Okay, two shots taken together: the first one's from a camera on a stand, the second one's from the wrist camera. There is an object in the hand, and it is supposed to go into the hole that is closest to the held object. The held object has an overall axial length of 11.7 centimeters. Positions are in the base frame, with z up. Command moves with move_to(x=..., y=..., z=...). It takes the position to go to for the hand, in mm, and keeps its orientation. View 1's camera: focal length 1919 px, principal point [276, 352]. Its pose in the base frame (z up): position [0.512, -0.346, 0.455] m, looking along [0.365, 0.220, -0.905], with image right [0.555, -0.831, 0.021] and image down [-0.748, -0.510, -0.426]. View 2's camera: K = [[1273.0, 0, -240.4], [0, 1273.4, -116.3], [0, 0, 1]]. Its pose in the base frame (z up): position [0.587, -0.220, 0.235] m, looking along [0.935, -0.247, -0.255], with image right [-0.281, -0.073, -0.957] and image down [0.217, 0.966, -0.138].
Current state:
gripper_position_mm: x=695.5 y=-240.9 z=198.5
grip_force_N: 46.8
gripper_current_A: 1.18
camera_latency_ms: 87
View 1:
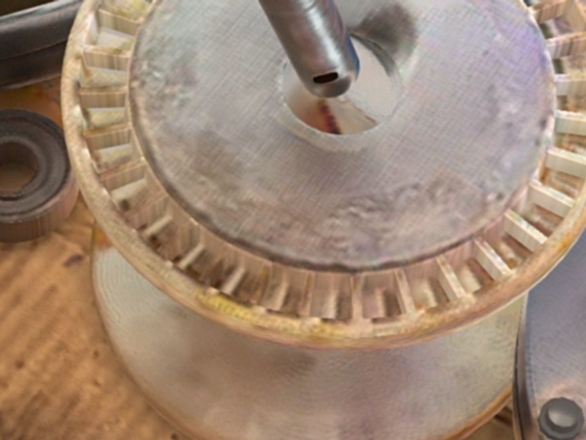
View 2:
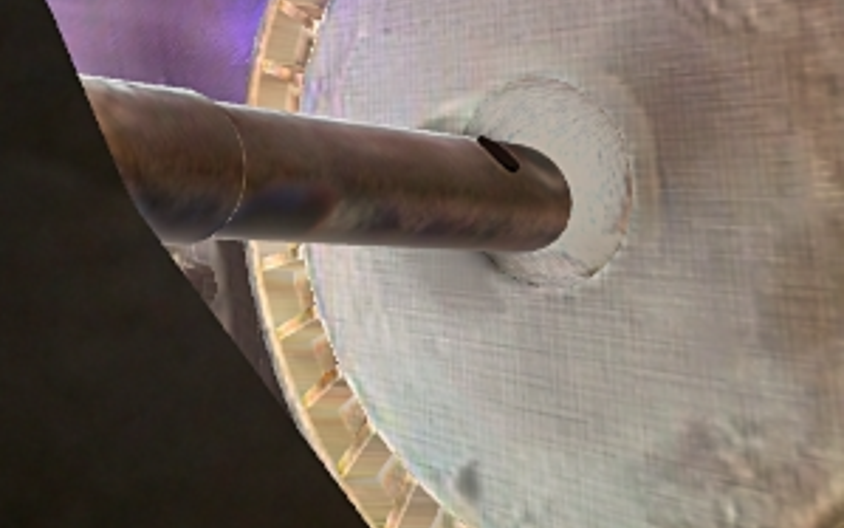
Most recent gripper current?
1.18 A
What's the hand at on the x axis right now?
695.5 mm
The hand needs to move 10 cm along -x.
move_to(x=595.5, y=-240.9, z=198.5)
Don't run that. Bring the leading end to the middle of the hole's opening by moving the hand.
move_to(x=697.0, y=-243.5, z=193.0)
